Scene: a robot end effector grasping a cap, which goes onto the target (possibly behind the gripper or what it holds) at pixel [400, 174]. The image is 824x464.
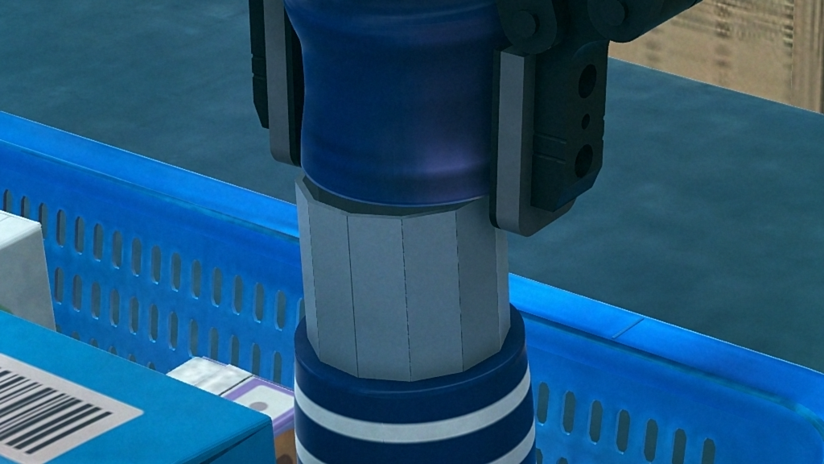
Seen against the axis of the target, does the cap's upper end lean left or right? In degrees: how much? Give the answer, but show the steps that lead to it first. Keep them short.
Bottom at (420, 154)
30 mm back along its center line: (414, 10)
If it were straight, that would be at (412, 10)
The difference has a component of 1.8 px right
At about 5.26 px/mm, that's 1.8 / 5.26 = 0.3 mm
Its upper end leans asin(0.3 / 30) = 1° that way, so its bottom points left
Answer: 1 degree right

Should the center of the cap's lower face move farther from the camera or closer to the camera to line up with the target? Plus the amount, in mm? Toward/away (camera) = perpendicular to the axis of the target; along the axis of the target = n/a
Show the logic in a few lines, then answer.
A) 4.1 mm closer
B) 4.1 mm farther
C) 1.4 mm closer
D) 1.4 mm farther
Bottom at (420, 154), target at (400, 174)
Gap along the axis ≈ 2.1 mm
Pushed straight on, it lands at (421, 164)
Its miss has a component of 8.7 px farther from the camera
Scale that way ≈ 2.1 px/mm
Offset = 8.7 / 2.1 = 4.1 mm
Answer: A

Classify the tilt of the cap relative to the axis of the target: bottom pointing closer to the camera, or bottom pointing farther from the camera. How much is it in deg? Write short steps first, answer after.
If it were straight, the cap would be seen about 66° from end-on
It's seen about 66° from end-on
Its upper end leans 66 - 66 = 0°
Answer: 0 degrees
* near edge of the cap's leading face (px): (423, 206)
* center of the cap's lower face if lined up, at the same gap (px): (399, 164)
